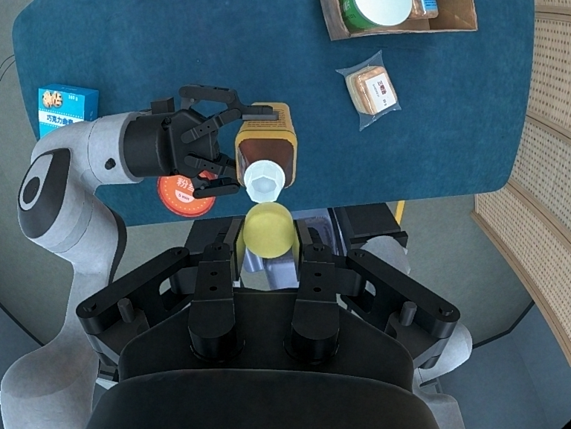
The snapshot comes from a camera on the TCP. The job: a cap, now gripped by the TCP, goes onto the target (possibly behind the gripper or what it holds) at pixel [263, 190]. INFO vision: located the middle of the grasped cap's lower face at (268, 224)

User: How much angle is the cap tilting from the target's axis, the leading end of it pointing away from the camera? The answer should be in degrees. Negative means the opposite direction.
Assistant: 14

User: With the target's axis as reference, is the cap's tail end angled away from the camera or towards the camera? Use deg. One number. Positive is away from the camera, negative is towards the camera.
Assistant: -14
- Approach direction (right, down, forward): [-0.03, -0.58, 0.82]

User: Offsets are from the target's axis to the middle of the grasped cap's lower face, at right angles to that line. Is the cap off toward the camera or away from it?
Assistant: away

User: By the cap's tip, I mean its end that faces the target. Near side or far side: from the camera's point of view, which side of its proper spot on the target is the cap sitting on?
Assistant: Far side
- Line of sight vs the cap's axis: 23°
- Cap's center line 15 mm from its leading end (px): (268, 234)
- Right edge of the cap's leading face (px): (292, 225)
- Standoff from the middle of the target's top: 35.7 mm
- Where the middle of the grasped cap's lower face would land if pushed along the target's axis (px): (269, 195)
